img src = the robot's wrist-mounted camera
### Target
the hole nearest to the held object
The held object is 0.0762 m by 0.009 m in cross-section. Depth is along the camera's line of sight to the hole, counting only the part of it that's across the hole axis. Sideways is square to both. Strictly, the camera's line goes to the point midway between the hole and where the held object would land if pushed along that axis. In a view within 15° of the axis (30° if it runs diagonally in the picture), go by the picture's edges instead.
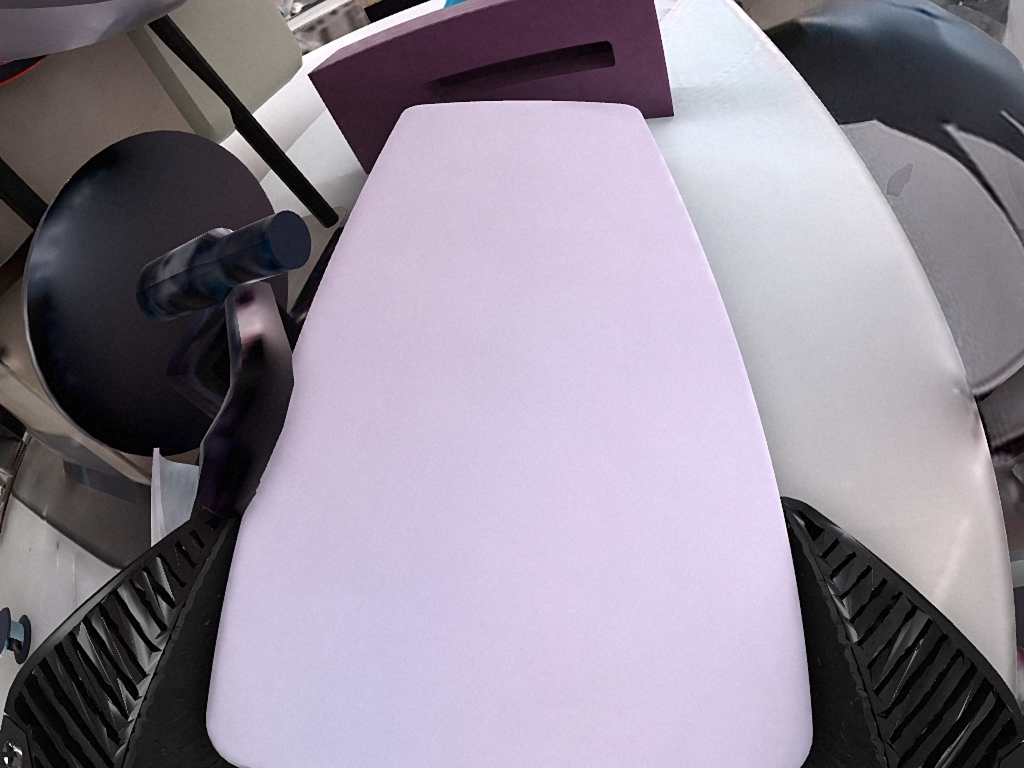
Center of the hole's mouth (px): [512, 71]
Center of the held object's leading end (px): [521, 111]
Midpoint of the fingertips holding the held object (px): [512, 457]
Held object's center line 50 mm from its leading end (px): [519, 186]
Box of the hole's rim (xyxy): [418, 40, 616, 106]
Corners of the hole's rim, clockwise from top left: [418, 84], [610, 40], [616, 66], [428, 106]
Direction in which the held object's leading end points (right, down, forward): [0.02, -0.81, 0.59]
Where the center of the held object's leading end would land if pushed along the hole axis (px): [535, 73]
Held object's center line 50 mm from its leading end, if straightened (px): [489, 196]

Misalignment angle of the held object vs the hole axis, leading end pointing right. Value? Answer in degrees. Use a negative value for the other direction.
-7

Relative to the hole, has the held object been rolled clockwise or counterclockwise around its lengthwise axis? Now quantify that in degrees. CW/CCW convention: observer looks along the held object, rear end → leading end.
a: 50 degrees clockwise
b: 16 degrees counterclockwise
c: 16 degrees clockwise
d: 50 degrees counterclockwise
c

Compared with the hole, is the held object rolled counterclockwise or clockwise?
Clockwise

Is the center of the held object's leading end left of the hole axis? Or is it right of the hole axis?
Right

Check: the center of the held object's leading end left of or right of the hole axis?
Right

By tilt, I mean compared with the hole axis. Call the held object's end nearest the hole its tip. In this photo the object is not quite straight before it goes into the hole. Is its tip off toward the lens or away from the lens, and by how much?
Away from the lens, 7°
